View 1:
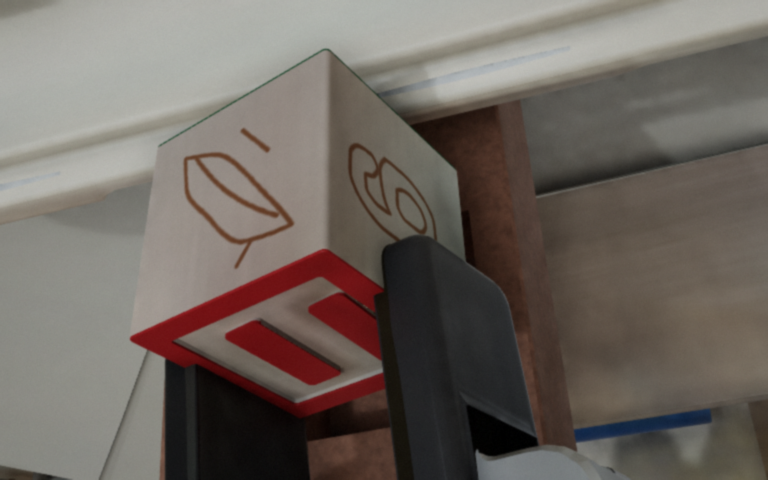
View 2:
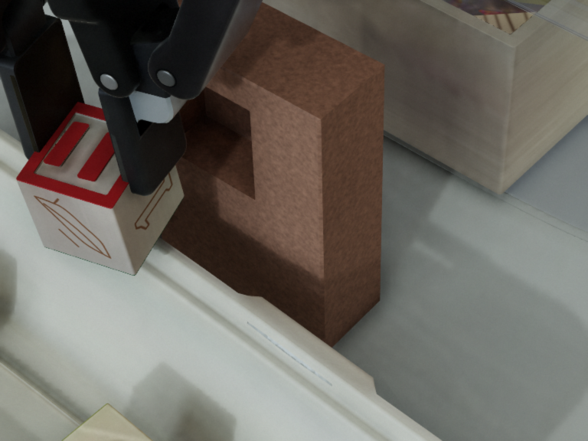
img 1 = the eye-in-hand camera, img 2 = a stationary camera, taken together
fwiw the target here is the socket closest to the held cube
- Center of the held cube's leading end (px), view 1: x=376, y=294
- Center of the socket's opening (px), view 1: x=379, y=325
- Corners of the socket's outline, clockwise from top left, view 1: x=284, y=254, x=468, y=209, x=493, y=409, x=286, y=445
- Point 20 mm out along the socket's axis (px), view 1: x=329, y=279
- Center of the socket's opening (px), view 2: x=206, y=130
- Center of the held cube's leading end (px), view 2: x=128, y=148
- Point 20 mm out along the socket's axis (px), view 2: x=158, y=169
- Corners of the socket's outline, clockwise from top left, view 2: x=155, y=58, x=249, y=111, x=255, y=200, x=166, y=148
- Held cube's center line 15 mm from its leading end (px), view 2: x=102, y=188
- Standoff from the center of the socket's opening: 22.5 mm
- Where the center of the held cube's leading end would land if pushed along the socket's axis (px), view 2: x=183, y=104
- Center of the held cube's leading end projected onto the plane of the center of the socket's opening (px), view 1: x=428, y=345
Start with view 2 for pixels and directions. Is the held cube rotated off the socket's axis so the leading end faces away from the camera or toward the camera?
Away
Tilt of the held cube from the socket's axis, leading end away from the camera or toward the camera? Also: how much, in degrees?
Away, 3°
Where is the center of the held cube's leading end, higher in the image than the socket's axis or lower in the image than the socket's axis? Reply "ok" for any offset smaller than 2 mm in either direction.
Higher
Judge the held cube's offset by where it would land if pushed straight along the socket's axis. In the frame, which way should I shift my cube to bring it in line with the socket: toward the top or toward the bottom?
bottom
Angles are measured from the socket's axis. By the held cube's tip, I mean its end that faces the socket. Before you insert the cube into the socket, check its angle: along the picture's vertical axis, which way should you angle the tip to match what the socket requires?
Down
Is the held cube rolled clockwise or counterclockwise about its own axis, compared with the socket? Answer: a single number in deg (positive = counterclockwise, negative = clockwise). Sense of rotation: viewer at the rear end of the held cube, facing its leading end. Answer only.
2
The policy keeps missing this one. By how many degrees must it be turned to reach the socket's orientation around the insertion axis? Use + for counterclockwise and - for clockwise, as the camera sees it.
-2°
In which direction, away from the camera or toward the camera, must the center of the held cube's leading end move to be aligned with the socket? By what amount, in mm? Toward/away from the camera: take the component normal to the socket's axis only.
Toward, 0.9 mm
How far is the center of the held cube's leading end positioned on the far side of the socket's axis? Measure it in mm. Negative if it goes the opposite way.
0.9
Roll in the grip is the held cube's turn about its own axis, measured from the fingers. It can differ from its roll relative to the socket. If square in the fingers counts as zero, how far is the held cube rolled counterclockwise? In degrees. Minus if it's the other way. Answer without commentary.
-2
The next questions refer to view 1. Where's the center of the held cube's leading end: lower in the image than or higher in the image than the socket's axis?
Lower
